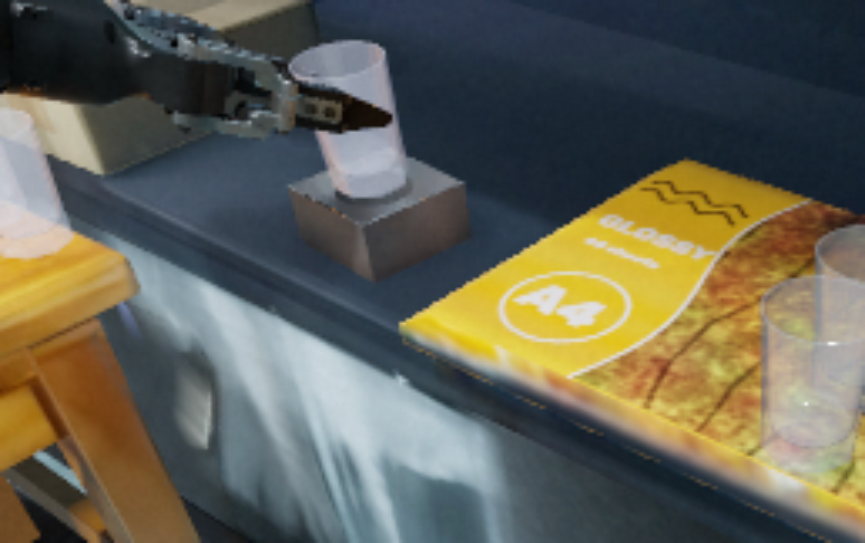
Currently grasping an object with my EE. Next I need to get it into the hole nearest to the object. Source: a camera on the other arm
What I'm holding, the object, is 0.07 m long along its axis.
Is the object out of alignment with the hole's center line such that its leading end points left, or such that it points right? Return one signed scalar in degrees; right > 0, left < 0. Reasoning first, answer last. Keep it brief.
Leading end at (373, 182)
50 mm back along its center line: (348, 96)
If it were straight, that would be at (354, 95)
The difference has a component of 6.8 px left
At about 1.88 px/mm, that's 6.8 / 1.88 = 3.6 mm
Its back end leans asin(3.6 / 50) = 4° that way, so its leading end points right
Answer: 4
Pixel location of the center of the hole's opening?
(374, 188)
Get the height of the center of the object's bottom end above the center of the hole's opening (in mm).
3.5
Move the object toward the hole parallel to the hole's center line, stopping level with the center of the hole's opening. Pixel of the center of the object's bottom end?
(374, 188)
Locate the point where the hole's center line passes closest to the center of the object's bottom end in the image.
(373, 182)
